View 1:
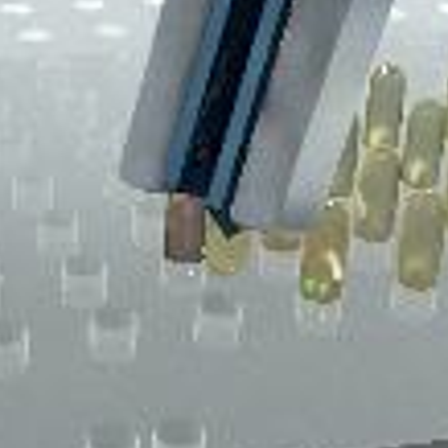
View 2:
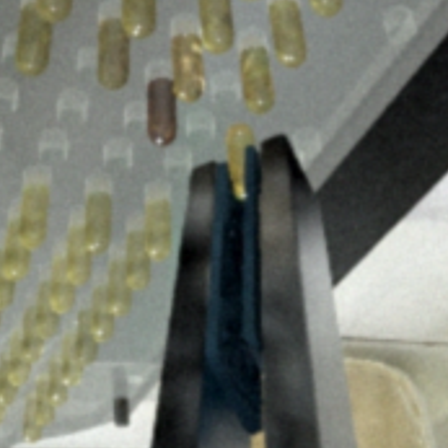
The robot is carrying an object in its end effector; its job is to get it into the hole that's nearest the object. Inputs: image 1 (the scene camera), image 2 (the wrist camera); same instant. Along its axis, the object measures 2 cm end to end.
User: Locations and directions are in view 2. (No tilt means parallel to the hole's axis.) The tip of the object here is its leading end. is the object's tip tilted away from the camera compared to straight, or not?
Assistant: yes

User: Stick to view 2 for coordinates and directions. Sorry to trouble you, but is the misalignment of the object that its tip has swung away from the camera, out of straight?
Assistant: Yes
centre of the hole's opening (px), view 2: (226, 98)
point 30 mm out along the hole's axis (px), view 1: (233, 104)
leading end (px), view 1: (220, 275)

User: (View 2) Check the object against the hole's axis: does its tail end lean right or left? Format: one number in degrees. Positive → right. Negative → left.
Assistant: 1
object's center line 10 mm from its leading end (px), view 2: (243, 161)
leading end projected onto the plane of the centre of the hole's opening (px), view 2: (236, 103)
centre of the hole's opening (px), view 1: (219, 304)
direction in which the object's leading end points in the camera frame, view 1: [-0.19, 0.88, 0.44]
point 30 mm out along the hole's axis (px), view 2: (238, 220)

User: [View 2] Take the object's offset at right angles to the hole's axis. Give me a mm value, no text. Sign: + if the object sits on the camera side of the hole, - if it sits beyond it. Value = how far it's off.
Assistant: -2.3
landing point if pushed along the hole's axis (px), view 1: (217, 315)
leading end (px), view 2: (238, 127)
